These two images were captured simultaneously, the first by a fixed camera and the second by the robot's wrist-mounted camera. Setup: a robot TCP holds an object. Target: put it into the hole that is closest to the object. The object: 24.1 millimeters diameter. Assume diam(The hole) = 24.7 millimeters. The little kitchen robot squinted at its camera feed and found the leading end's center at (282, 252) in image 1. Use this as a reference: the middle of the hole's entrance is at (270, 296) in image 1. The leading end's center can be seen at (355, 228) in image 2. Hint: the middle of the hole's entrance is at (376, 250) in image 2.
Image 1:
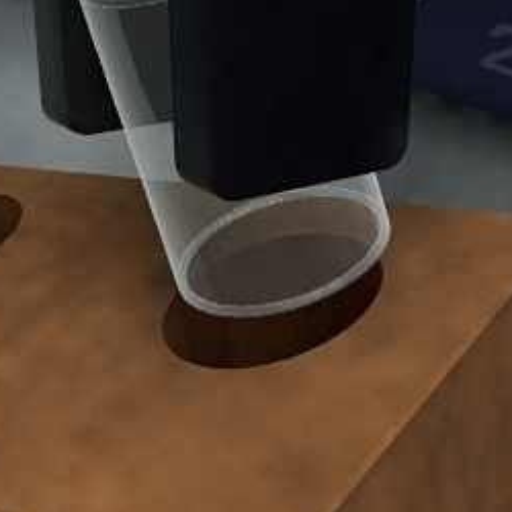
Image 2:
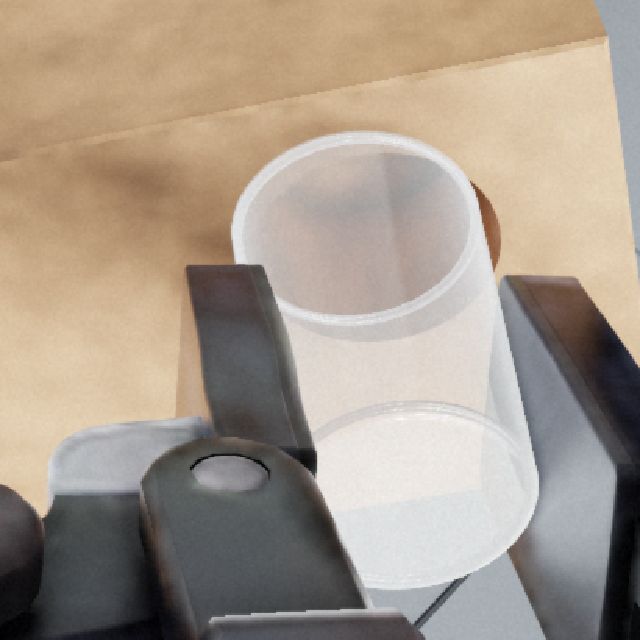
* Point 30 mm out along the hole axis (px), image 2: (417, 484)
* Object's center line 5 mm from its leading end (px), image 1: (269, 213)
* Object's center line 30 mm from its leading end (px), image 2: (398, 465)
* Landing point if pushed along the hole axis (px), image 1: (287, 268)
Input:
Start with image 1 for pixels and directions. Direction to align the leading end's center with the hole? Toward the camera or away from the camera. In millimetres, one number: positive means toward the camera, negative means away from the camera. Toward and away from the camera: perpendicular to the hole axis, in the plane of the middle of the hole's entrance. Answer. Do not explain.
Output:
5
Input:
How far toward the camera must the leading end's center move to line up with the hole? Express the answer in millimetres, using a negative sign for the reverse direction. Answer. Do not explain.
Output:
5
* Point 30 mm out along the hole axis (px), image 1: (180, 32)
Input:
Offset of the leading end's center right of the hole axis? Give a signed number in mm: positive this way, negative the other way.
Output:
3
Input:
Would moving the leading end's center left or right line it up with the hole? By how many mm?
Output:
Left, 3 mm
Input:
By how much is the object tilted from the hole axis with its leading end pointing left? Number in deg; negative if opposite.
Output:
0.5
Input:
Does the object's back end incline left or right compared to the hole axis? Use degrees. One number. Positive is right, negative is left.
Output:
0.5
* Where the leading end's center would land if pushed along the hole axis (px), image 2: (352, 214)
